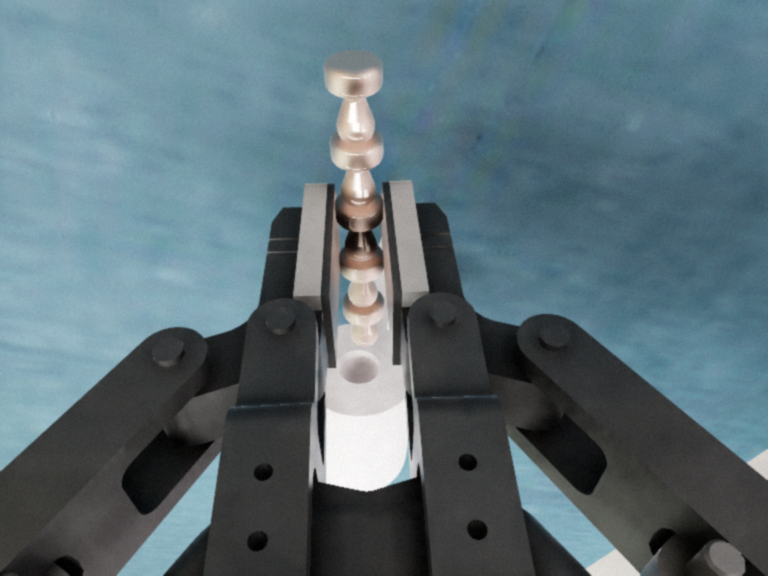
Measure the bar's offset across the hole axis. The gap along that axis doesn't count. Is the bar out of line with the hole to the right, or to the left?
right

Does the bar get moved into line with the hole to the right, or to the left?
left

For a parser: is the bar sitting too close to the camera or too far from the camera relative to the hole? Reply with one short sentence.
It is too far from the camera.

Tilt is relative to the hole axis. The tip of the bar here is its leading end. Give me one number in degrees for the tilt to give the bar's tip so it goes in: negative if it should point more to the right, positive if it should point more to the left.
+3°

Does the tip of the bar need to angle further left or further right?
Further left
